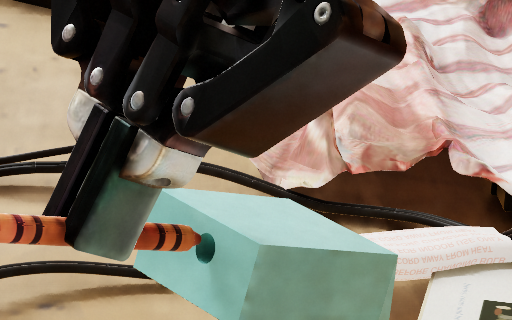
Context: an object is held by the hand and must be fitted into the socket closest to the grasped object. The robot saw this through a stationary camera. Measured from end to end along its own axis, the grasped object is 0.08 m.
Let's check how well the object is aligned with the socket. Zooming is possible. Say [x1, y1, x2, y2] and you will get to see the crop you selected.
[130, 180, 250, 300]
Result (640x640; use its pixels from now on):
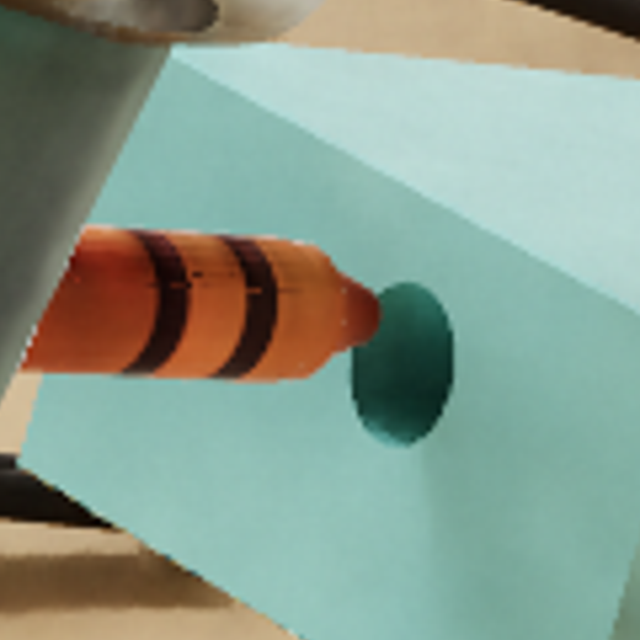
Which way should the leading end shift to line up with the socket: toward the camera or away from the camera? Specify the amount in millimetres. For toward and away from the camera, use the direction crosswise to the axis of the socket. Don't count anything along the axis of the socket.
Toward, 1 mm
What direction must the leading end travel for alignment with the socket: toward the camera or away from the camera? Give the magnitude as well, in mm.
Toward, 1 mm
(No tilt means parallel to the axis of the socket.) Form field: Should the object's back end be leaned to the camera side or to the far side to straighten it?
The back end should be leaned 3° to the far side.
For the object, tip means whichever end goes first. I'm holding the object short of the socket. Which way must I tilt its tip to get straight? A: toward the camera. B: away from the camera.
A
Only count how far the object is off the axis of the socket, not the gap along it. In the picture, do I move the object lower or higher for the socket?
Move it lower in the picture.
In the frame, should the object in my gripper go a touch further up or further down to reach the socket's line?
down
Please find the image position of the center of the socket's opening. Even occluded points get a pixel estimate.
x=402, y=365
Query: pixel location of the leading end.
x=365, y=315
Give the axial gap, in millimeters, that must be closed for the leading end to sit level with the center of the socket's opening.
2 mm
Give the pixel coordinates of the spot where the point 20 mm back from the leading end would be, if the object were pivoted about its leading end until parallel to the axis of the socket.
x=82, y=293
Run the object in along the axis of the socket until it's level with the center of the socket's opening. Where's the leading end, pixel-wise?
x=392, y=317
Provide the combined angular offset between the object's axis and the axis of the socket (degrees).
4 degrees
